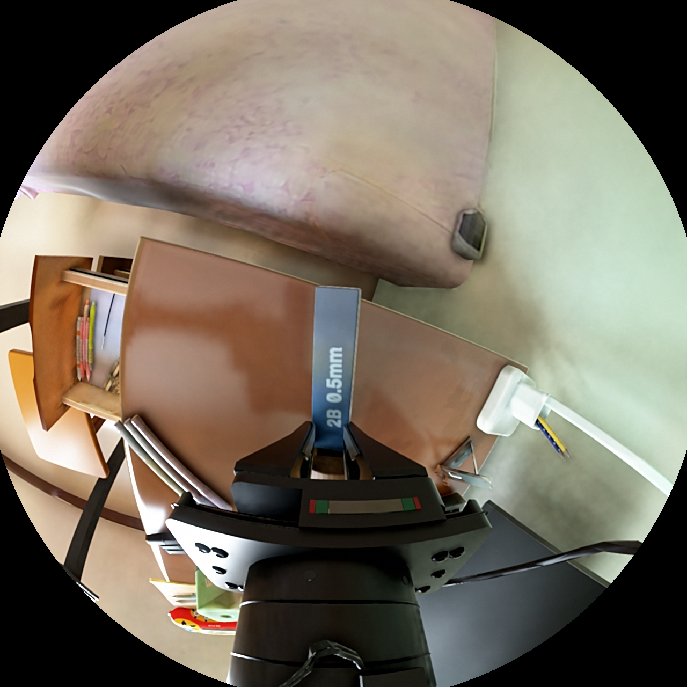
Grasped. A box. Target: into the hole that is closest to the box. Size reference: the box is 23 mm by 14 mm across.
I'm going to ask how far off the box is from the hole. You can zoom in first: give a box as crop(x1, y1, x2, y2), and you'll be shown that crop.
crop(230, 310, 400, 480)
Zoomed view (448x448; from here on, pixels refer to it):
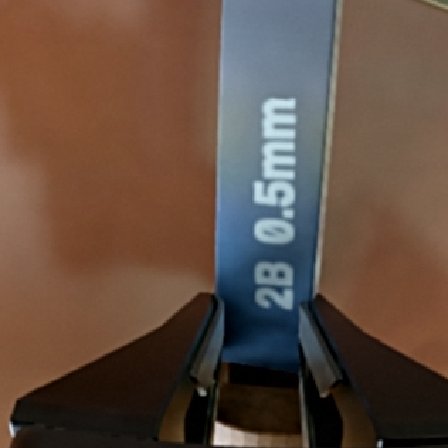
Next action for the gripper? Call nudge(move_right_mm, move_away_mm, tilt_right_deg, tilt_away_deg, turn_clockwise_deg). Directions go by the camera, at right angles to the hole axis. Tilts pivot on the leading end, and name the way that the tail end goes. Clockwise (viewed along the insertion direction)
nudge(1.9, -0.6, 1, 1, -8)
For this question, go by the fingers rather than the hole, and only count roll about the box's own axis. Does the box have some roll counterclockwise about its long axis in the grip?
No
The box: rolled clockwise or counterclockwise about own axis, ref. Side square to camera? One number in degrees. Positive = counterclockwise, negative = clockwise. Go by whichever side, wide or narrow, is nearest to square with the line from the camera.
-10.2
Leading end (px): [265, 352]
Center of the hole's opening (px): [271, 368]
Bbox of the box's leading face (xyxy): [214, 329, 313, 375]
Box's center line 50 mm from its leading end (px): [274, 176]
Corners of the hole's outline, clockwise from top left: [229, 347], [317, 355], [317, 390], [222, 382]
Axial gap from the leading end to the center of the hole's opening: 5.0 mm
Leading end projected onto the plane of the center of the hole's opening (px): [264, 366]
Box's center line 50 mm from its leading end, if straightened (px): [277, 174]
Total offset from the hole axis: 2.0 mm
